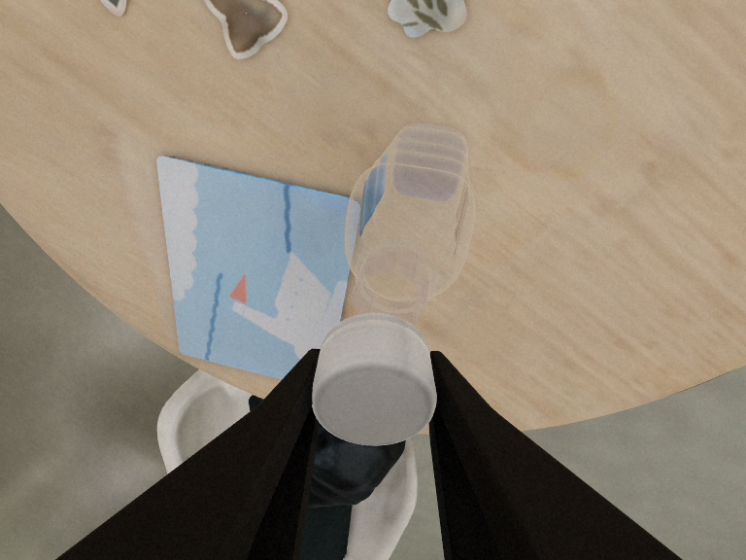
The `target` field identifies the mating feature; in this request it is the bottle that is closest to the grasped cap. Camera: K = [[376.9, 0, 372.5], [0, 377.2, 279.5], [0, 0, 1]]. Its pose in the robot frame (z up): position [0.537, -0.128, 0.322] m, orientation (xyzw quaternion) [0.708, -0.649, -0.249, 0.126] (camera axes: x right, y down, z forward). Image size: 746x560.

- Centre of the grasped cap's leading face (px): (374, 351)
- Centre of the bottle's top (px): (387, 301)
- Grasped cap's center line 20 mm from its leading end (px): (373, 404)
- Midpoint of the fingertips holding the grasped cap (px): (375, 365)
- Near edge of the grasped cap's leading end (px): (386, 310)
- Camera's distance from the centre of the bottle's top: 13.4 cm
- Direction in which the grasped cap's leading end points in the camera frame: [0.02, -0.51, 0.86]
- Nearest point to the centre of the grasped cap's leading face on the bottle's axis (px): (374, 346)
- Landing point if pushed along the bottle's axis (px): (387, 305)
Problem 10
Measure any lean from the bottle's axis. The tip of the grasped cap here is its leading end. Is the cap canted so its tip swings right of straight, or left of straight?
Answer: Left
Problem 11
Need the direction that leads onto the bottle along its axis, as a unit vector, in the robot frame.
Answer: [0.00, 0.00, -1.00]
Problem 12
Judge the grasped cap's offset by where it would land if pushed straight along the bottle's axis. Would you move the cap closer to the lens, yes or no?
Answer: Yes
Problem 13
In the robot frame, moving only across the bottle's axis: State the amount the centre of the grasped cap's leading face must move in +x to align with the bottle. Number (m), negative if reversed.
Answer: 0.0021
